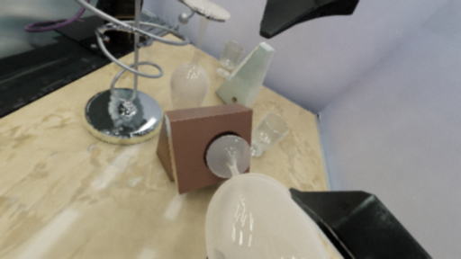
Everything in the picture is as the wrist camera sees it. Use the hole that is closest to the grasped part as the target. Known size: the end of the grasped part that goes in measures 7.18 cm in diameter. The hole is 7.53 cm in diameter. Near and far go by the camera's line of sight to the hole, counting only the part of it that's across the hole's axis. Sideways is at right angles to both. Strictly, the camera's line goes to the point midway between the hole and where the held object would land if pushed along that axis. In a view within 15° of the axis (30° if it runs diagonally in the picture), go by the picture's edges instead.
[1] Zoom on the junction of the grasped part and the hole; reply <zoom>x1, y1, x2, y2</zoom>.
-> <zoom>130, 19, 370, 259</zoom>
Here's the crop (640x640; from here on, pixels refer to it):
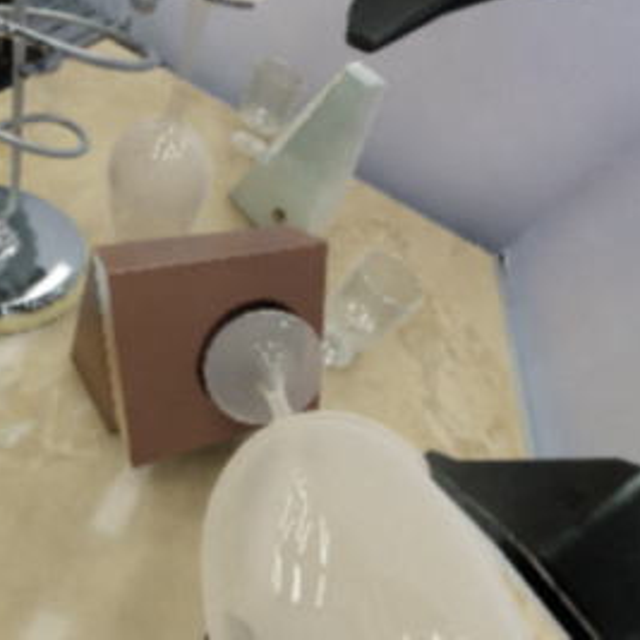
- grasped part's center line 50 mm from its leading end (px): (279, 406)
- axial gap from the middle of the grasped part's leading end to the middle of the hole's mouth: 15.2 mm
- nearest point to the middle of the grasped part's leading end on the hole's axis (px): (265, 367)

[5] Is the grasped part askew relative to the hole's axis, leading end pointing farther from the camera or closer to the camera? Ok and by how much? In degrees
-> farther, 18 degrees

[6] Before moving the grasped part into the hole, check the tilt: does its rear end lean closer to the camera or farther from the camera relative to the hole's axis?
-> closer
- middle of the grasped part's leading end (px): (265, 367)
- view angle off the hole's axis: 38 degrees
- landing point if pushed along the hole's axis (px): (254, 356)

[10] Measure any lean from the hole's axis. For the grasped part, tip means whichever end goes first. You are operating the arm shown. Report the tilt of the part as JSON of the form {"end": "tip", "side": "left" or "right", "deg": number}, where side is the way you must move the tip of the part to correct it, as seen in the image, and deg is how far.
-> {"end": "tip", "side": "left", "deg": 9}

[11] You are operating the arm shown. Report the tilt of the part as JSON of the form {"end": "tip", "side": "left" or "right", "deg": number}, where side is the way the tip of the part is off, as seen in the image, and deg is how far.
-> {"end": "tip", "side": "right", "deg": 9}
